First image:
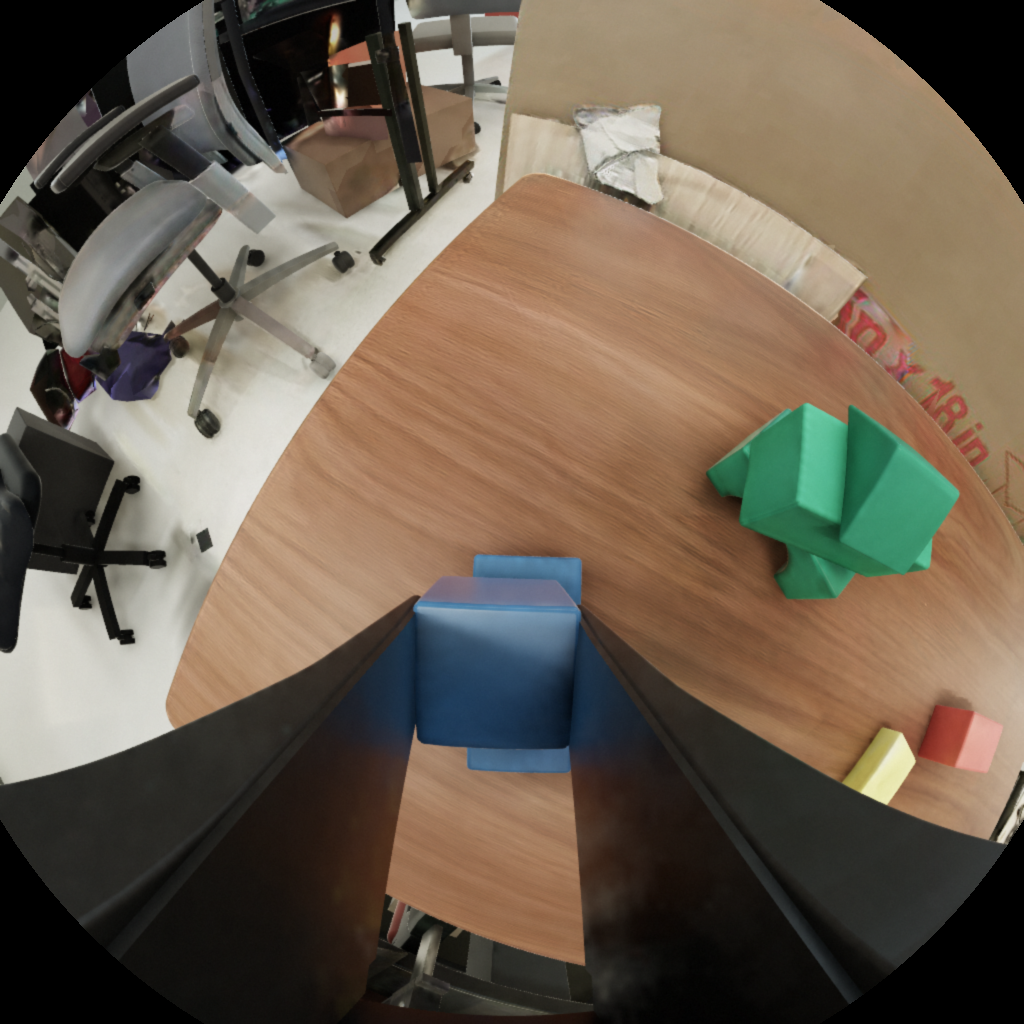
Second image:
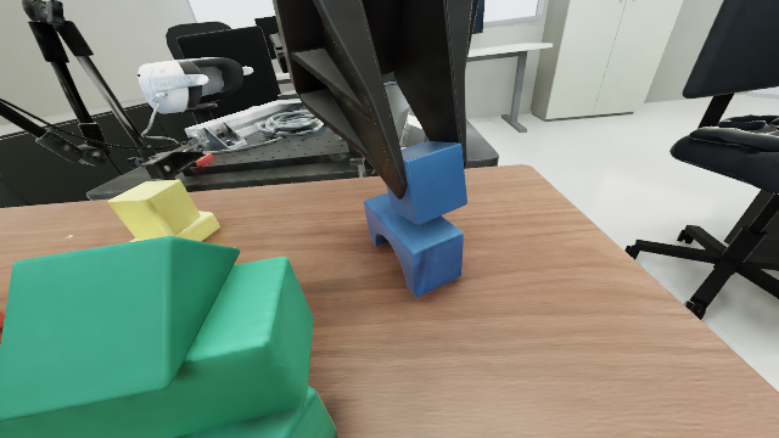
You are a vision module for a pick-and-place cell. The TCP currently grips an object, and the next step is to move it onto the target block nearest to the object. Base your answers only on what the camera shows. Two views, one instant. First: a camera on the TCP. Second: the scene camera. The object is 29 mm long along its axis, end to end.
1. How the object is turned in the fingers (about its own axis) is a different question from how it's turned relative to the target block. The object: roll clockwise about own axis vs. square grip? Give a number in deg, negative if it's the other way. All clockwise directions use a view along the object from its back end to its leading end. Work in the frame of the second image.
-1

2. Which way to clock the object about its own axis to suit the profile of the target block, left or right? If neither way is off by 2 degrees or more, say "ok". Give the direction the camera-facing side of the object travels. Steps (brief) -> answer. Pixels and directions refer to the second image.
Across its leading end, its midline runs from (403, 217) to (451, 198)
Matched to the target block, that would run from (403, 217) to (451, 198)
So it's rolled about 0°
So: ok

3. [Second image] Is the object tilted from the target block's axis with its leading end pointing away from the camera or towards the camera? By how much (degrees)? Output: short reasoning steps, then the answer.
If it were straight, the object would be seen about 59° from end-on
It's seen about 67° from end-on
Its back end leans 67 - 59 = 8° away from the camera, so its leading end points towards the camera
So: towards, 8 degrees

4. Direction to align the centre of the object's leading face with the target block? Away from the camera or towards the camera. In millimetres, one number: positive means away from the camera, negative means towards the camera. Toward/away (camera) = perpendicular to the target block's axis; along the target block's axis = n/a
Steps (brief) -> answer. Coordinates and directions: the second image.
Leading end at (428, 207), target block at (407, 213)
Gap along the axis ≈ 6.4 mm
Pushed straight on, it lands at (428, 217)
Its miss has a component of 5.2 px towards the camera
Scale that way ≈ 1.02 px/mm
Offset = 5.2 / 1.02 = 5.1 mm
So: 5.1

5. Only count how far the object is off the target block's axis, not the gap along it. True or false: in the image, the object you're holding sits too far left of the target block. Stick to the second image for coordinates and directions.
False

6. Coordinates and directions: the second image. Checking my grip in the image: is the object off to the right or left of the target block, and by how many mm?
Right, 11.0 mm
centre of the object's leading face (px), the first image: (497, 634)
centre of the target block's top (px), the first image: (523, 670)
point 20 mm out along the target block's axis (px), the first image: (525, 688)
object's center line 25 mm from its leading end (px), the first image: (495, 674)
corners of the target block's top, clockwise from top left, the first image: (473, 553), (583, 557), (572, 774), (465, 771)
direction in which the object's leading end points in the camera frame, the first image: [-0.02, 0.00, 1.00]
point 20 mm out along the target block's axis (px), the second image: (404, 180)
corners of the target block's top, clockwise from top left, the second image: (362, 199), (403, 186), (465, 232), (412, 254)
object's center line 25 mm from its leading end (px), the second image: (419, 158)
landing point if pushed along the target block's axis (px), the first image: (498, 632)
